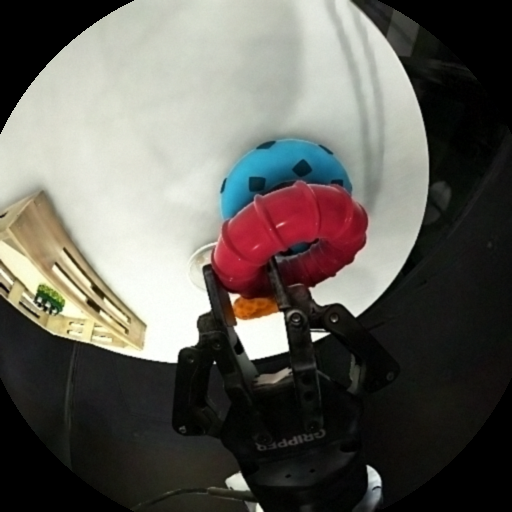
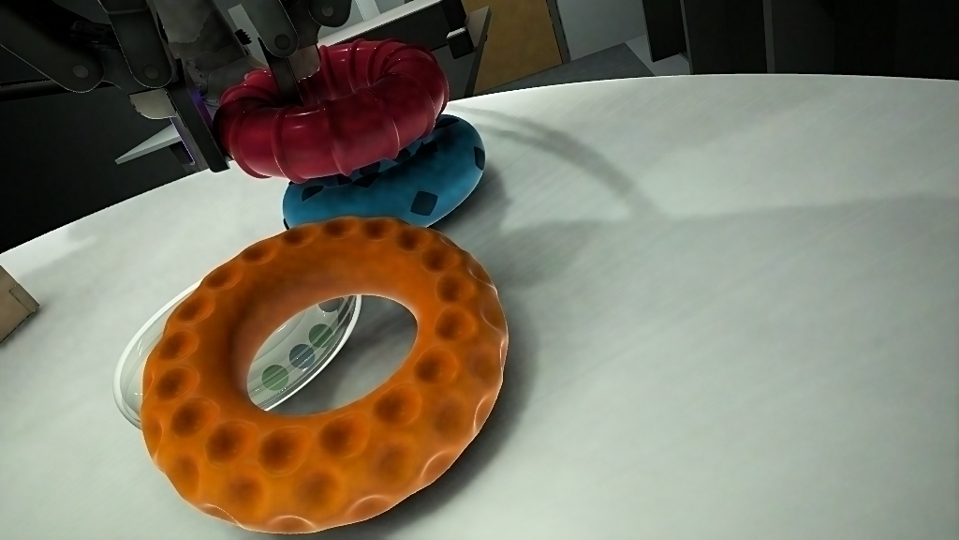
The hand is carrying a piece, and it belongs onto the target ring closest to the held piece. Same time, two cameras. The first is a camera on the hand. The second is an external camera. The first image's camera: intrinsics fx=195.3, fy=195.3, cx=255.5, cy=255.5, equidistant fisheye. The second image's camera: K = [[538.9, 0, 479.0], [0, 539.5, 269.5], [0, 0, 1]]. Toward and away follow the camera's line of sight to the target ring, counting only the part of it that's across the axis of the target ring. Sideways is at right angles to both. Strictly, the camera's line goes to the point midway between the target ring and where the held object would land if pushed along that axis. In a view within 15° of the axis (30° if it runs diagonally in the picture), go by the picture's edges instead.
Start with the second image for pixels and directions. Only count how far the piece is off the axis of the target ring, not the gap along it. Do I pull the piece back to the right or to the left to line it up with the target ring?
right
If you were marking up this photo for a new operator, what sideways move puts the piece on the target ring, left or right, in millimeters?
Right, 7.9 mm
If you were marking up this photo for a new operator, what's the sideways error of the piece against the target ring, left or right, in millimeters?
Left, 7.9 mm
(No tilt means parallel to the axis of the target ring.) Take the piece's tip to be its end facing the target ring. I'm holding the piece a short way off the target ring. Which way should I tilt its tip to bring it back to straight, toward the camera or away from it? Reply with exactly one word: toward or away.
toward
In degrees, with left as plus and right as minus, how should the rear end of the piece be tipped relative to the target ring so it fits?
+7°
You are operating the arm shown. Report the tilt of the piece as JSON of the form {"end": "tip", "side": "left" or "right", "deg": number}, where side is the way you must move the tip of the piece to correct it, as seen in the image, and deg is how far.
{"end": "tip", "side": "right", "deg": 7}
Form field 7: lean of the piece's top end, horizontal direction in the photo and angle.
Right, 7°
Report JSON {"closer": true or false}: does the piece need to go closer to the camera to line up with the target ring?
{"closer": false}
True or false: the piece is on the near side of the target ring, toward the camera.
True
